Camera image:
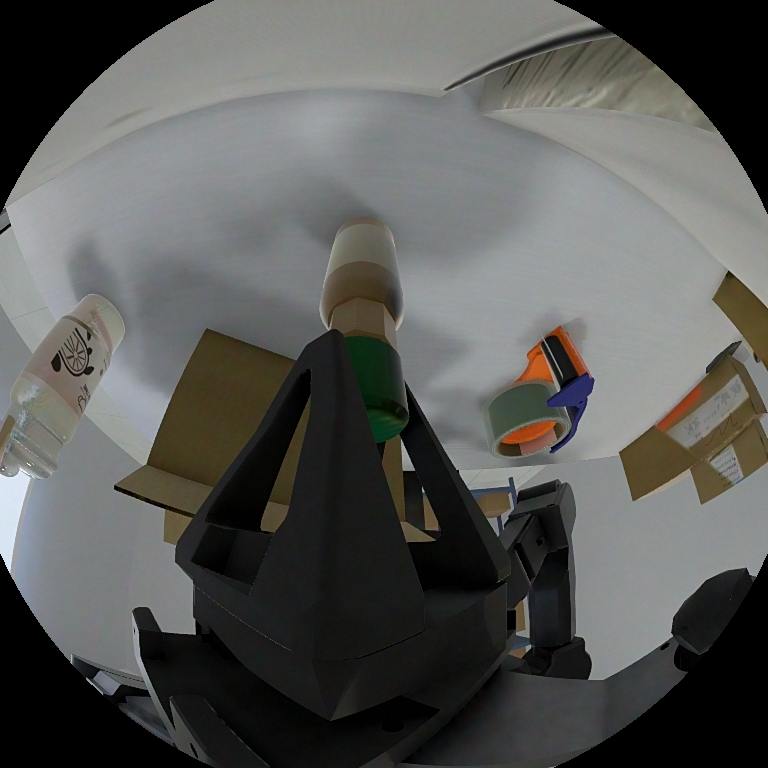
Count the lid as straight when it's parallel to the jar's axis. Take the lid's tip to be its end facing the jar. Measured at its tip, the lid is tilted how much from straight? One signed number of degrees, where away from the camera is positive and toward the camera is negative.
-4°
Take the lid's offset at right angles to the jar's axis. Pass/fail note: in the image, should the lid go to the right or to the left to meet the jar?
To the right
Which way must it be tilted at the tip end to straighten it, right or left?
right
